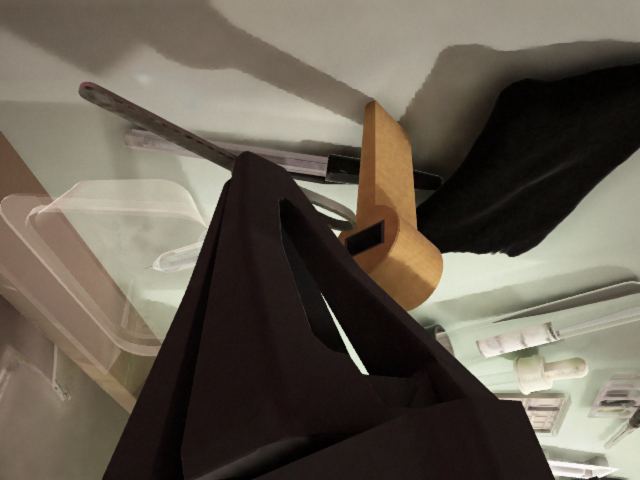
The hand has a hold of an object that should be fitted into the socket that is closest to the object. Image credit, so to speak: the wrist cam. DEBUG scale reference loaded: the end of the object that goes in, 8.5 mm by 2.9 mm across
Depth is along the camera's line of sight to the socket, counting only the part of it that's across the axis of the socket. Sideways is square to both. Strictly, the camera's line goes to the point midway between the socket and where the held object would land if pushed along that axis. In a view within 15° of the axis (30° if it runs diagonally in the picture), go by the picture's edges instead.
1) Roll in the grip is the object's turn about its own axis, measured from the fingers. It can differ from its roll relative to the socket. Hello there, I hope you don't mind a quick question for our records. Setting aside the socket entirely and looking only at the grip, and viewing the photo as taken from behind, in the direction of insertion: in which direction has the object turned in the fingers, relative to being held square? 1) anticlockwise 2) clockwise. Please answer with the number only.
2
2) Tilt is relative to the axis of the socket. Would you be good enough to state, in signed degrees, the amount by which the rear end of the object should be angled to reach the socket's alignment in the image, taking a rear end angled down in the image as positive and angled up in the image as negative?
-9°
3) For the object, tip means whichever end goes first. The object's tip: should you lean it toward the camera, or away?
toward
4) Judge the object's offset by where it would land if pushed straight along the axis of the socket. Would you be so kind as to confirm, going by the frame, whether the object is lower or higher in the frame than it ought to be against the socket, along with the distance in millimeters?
Higher, 1.4 mm
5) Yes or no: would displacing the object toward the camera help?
Yes
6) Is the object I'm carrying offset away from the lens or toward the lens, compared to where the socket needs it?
It's offset away from the lens.
